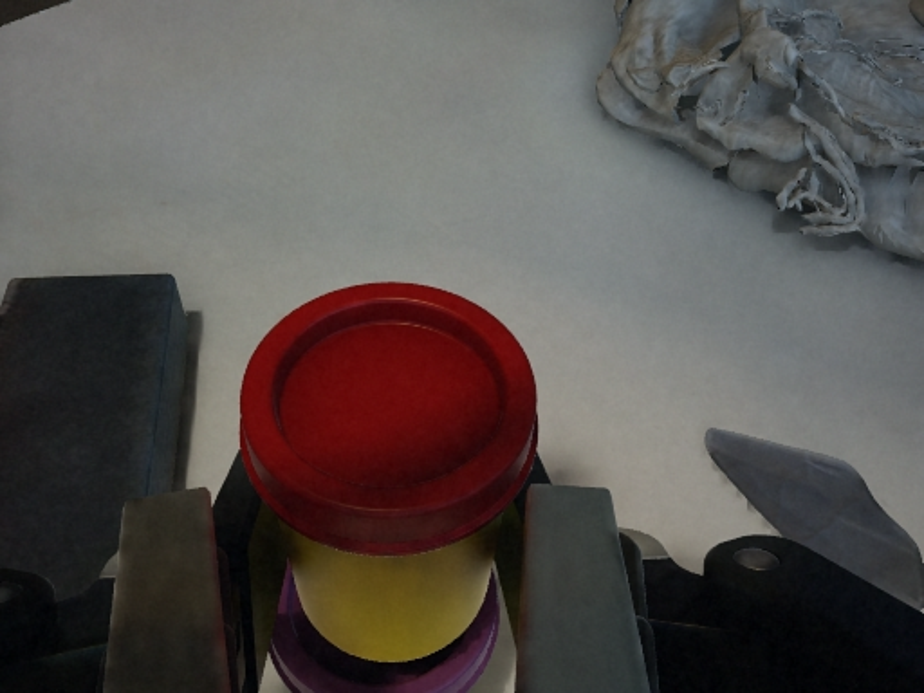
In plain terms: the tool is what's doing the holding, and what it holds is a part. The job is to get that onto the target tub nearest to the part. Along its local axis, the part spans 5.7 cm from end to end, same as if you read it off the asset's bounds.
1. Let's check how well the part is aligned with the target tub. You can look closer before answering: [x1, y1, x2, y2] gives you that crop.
[130, 143, 680, 693]
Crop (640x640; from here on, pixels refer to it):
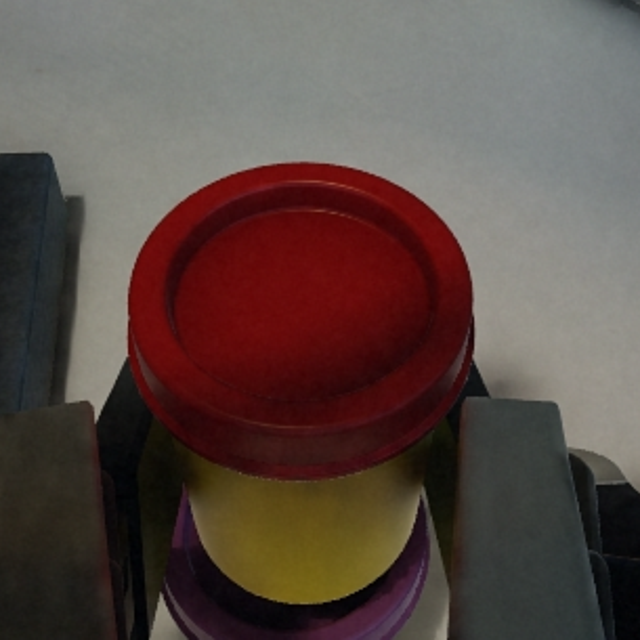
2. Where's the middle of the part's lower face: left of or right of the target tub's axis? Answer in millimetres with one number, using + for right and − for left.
+2.3
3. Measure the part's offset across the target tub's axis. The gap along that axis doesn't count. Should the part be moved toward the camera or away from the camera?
away from the camera
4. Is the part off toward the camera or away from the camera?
toward the camera
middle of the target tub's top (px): (293, 520)
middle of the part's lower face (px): (306, 497)
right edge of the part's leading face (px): (416, 491)
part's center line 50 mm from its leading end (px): (303, 315)
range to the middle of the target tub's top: 19.2 cm
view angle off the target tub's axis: 27°
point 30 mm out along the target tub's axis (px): (289, 430)
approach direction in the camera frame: [-0.05, 0.66, 0.75]
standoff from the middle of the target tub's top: 14.3 mm
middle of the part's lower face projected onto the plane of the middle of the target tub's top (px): (307, 537)
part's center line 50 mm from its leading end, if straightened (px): (302, 309)
